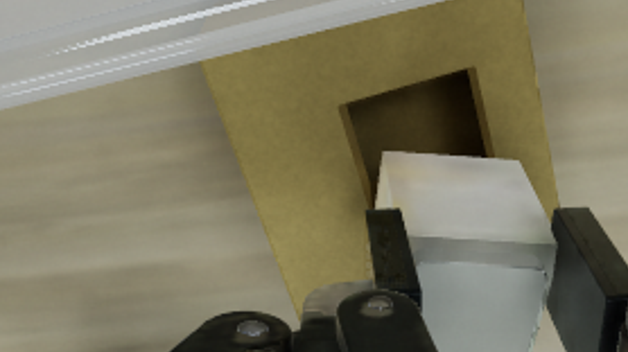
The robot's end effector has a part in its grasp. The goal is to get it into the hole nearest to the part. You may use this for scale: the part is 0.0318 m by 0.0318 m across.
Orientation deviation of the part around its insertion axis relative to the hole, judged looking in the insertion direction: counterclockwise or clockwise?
clockwise
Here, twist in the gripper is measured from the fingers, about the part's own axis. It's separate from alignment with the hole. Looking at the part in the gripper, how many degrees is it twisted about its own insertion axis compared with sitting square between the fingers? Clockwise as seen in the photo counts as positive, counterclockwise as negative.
6°
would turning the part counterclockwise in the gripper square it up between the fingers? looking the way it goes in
yes
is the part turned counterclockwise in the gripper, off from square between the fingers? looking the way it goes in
no
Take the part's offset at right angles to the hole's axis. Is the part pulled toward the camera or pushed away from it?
pushed
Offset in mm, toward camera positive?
-14.0 mm
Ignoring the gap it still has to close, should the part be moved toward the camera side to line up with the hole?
Yes
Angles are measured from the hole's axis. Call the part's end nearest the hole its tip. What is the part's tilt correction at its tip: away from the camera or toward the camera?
The tip needs 2° away from the camera.
